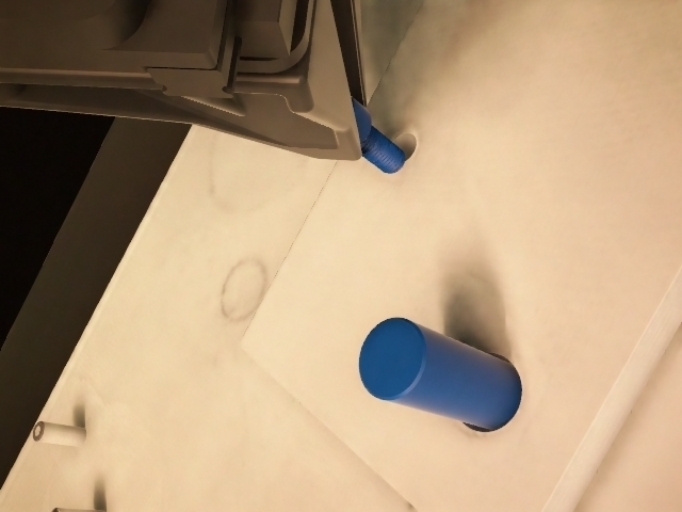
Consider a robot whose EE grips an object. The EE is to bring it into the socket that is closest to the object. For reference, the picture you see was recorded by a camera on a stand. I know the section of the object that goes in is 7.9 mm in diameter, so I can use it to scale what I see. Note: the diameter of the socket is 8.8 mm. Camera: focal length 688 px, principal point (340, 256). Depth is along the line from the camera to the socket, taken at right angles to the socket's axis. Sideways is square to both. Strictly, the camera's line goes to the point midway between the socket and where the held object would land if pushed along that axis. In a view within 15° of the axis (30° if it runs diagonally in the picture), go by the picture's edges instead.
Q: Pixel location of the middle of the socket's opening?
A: (402, 147)
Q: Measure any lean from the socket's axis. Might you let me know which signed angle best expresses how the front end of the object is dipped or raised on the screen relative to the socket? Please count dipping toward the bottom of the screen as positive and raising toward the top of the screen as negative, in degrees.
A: +2°
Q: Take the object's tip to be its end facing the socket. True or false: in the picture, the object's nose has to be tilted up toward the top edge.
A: True
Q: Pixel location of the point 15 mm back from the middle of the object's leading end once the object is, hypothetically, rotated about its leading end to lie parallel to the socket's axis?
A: (359, 137)
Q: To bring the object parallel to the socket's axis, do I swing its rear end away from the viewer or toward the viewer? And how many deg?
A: away, 4°
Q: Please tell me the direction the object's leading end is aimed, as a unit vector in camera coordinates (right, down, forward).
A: [0.58, 0.30, 0.75]
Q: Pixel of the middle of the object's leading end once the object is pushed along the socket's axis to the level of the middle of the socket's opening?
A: (396, 163)
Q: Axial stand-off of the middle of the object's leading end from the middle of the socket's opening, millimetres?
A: 2 mm
